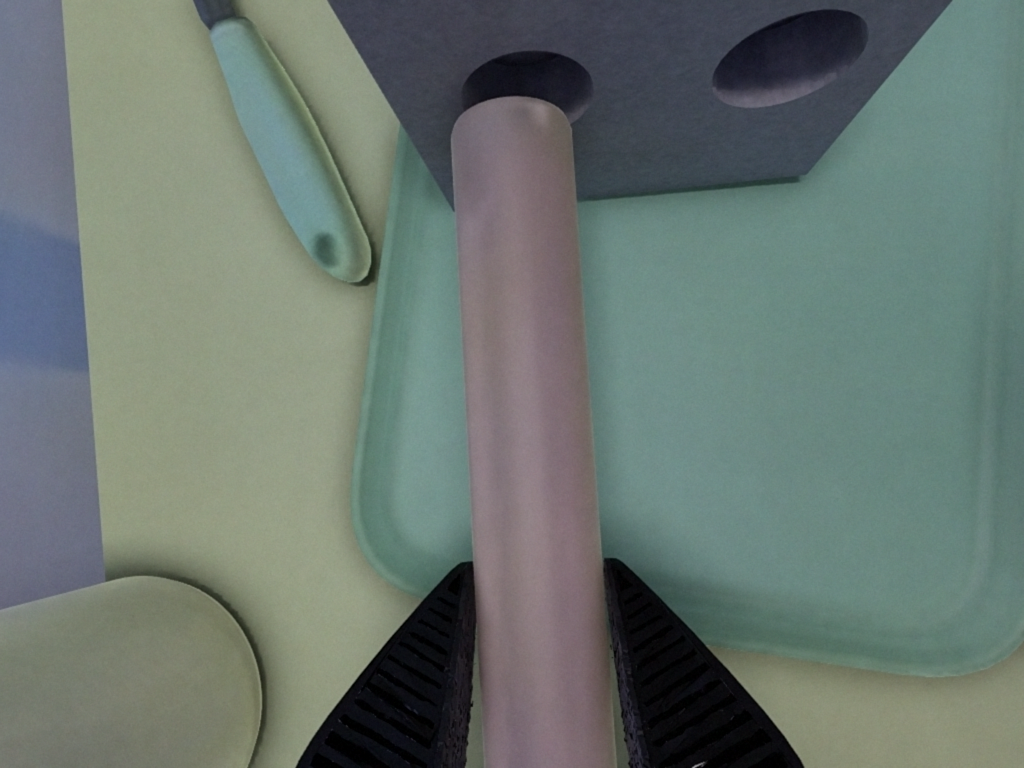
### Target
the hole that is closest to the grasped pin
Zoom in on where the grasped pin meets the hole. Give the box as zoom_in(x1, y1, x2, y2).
zoom_in(270, 0, 860, 590)
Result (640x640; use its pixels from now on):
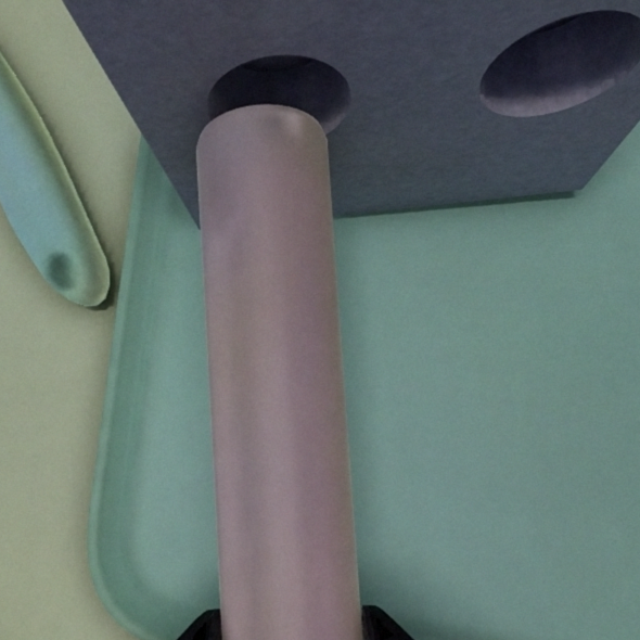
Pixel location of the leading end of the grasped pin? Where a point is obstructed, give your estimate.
[261, 139]
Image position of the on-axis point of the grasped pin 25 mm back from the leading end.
[267, 244]
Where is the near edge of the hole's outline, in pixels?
[277, 55]
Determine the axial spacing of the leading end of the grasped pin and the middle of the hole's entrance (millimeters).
7.5
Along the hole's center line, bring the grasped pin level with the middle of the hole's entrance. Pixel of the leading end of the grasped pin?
[259, 108]
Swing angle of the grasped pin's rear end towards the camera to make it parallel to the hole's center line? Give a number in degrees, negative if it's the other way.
1
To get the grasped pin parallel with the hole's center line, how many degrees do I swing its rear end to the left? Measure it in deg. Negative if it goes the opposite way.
1
